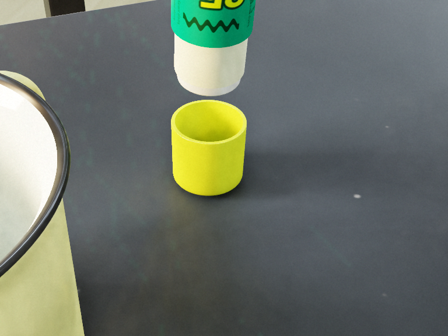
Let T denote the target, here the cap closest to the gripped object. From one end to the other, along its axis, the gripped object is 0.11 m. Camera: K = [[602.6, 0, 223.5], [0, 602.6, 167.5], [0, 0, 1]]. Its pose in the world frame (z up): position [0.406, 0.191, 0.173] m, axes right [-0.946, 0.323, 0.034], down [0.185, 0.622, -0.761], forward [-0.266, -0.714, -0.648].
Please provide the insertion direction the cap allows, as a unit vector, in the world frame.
[0.00, 0.00, -1.00]
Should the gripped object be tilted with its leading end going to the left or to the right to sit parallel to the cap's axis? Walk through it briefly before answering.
Leading end at (208, 77)
30 mm back along its center line: (212, 8)
If it were straight, that would be at (210, 5)
The difference has a component of 2.6 px to the right
At about 2.81 px/mm, that's 2.6 / 2.81 = 0.9 mm
Its back end leans asin(0.9 / 30) = 2° that way, so its leading end points to the left
Final answer: right
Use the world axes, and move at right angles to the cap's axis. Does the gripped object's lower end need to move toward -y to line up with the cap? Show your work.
Move to the right ≈ 0.4 mm, along [-0.95, 0.32, 0.00]
Move further from the camera ≈ -3.8 mm, along [-0.32, -0.95, 0.00]
y: 0.4 × 0.32 + -3.8 × -0.95 = 3.7 mm
Final answer: no
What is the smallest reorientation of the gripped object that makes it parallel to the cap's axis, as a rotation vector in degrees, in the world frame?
[5, 0, 0]
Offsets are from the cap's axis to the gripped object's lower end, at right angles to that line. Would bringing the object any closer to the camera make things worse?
No
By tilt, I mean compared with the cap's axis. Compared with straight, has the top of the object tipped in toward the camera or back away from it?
It has tipped 5 degrees in toward the camera.
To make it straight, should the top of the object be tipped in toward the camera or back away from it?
It should be tipped 5 degrees back away from the camera.
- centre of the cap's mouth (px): (208, 120)
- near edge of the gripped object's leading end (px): (208, 97)
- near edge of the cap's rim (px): (208, 142)
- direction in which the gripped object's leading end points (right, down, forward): [-0.06, 0.70, 0.71]
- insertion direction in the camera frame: [-0.03, 0.76, 0.65]
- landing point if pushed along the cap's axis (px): (208, 115)
